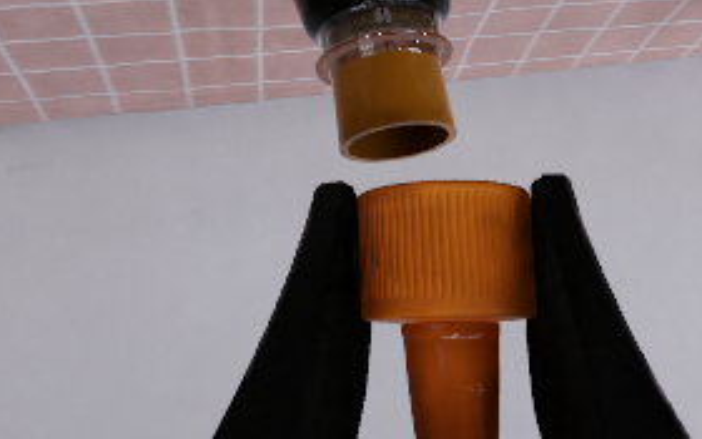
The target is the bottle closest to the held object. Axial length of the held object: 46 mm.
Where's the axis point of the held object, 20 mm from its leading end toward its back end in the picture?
(448, 322)
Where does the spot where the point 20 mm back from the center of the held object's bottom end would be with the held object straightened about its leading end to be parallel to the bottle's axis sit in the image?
(465, 320)
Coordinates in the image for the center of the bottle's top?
(398, 142)
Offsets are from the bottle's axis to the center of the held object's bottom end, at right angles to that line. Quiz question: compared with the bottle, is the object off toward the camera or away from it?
Toward it
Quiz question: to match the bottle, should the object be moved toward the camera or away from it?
Away from it
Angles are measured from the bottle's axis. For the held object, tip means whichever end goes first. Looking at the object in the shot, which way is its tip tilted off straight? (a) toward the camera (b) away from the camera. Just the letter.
a
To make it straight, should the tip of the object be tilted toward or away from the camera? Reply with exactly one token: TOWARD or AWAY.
AWAY
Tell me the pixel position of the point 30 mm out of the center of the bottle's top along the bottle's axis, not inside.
(423, 298)
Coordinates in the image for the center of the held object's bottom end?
(442, 196)
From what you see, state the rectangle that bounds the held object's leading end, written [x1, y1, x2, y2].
[356, 179, 529, 210]
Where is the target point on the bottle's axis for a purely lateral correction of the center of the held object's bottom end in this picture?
(411, 221)
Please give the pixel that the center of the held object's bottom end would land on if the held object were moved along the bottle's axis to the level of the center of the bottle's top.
(426, 111)
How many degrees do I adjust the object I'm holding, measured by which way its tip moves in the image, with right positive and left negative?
-8.0°
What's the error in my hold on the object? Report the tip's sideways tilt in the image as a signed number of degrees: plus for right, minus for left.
8.0°
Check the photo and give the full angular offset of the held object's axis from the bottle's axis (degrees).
8.6°
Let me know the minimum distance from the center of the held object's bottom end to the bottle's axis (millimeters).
17.7 mm
